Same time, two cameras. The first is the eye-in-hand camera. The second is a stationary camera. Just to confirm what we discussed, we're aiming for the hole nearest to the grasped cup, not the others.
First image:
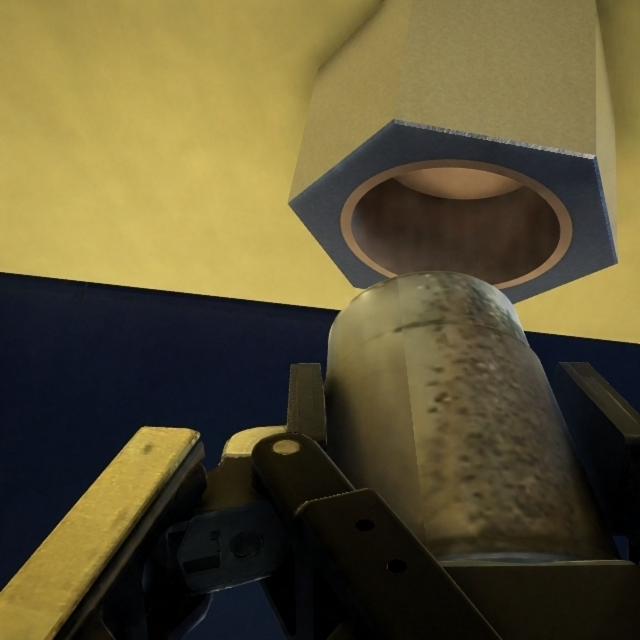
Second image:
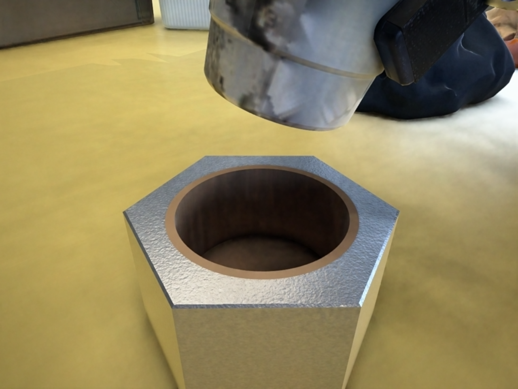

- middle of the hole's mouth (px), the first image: (452,235)
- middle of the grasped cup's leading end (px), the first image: (421,332)
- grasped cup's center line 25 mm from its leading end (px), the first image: (433,414)
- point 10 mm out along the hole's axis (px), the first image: (449,264)
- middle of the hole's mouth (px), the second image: (262,210)
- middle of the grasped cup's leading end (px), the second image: (276,96)
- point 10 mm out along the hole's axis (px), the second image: (262,186)
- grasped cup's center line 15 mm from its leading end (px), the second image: (293,49)
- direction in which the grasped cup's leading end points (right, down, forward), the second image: [-0.30, 0.79, 0.54]
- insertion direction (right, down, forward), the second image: [-0.01, 0.84, 0.55]
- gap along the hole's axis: 37.7 mm
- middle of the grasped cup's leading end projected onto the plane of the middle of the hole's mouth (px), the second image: (273,193)
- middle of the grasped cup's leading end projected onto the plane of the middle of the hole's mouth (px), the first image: (434,213)
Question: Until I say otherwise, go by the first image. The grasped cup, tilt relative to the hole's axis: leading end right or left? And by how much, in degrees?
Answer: 11.9° left
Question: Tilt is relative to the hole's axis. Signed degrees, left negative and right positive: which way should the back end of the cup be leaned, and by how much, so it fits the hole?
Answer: -11.9°
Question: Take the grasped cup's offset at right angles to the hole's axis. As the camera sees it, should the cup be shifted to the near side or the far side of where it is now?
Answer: the far side
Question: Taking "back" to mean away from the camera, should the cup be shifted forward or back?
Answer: back
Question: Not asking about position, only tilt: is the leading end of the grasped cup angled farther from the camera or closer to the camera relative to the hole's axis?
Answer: farther
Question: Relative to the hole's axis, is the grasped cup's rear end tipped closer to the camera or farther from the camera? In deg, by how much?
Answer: 12.4° closer
